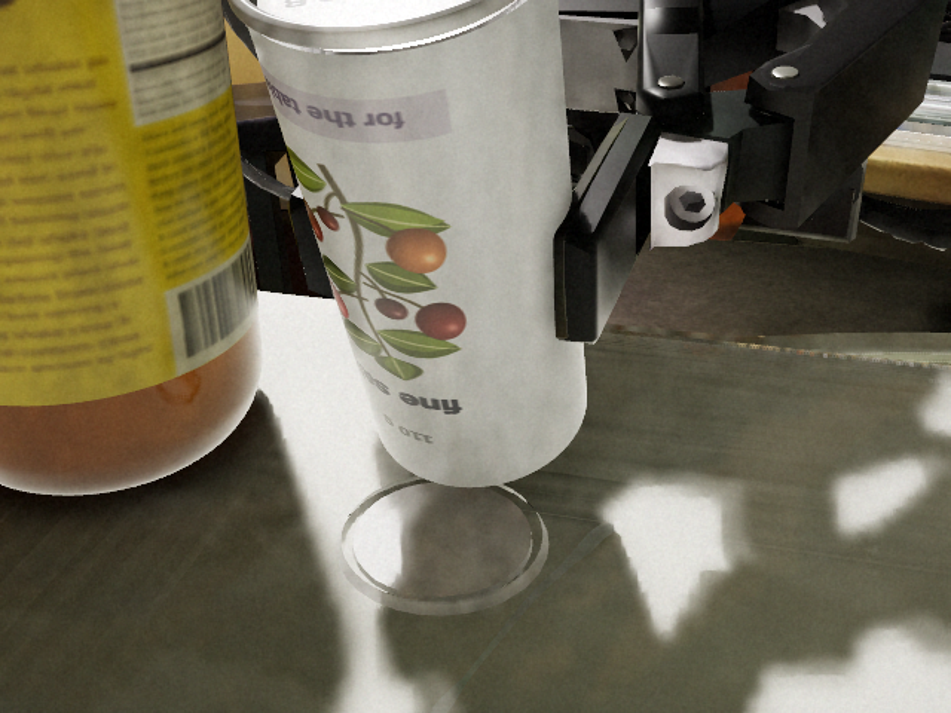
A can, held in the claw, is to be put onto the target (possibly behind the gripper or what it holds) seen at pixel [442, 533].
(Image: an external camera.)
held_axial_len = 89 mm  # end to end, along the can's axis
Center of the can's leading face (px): (480, 399)
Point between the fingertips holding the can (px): (435, 278)
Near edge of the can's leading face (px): (488, 486)
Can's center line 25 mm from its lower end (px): (461, 306)
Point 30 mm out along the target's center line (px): (437, 397)
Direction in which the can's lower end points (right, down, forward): [0.13, 0.68, 0.73]
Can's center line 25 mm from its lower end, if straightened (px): (479, 279)
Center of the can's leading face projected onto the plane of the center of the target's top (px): (481, 492)

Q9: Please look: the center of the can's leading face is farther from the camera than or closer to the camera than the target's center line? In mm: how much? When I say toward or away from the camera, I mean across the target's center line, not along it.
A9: 12.6 mm farther

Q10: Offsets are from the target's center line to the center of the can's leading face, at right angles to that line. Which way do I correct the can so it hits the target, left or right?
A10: left

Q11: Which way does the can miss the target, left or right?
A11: right

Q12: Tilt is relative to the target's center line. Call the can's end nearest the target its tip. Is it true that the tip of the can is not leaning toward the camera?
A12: Yes

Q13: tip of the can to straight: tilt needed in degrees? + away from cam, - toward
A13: -18°

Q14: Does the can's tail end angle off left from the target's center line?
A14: Yes

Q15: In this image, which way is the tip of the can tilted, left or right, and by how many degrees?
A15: Right, 7 degrees
